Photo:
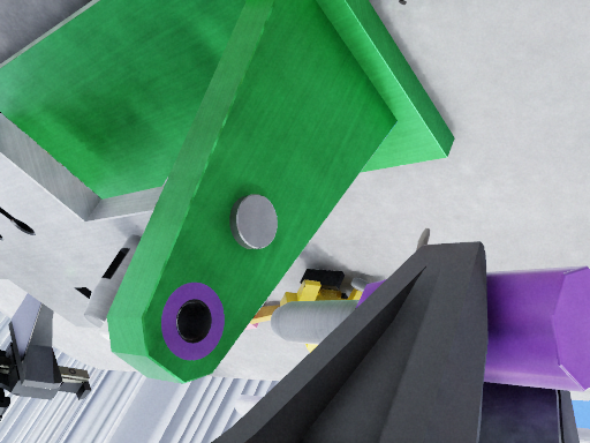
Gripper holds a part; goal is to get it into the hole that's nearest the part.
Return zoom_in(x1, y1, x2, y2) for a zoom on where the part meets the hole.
zoom_in(180, 150, 420, 390)
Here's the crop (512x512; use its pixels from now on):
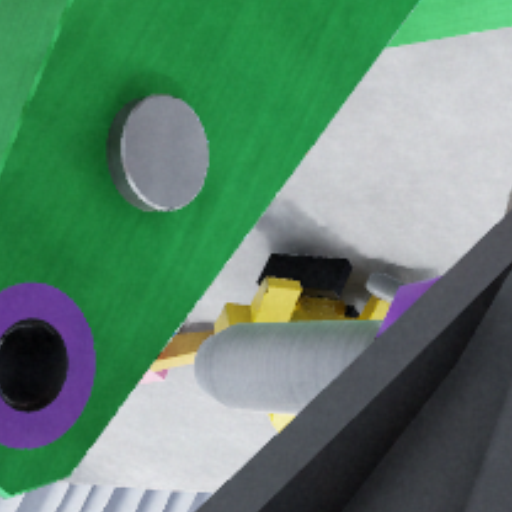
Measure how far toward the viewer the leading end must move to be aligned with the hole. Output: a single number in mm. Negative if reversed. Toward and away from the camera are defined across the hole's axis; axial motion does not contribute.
1
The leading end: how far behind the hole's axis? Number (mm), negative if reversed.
1
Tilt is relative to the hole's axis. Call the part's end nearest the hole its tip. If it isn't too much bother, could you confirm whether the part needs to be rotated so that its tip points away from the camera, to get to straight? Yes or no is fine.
No
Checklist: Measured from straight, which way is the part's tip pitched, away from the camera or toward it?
The tip is pitched 8.3° away from the camera.
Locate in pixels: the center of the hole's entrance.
(30, 365)
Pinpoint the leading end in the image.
(217, 366)
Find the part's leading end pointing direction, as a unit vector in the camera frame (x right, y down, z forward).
[-0.60, 0.12, 0.79]
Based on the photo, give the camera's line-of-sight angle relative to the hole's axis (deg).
35.8
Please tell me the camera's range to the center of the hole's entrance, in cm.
14.7 cm
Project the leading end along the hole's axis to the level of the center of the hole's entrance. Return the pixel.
(34, 362)
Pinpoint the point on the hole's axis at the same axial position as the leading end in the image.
(213, 369)
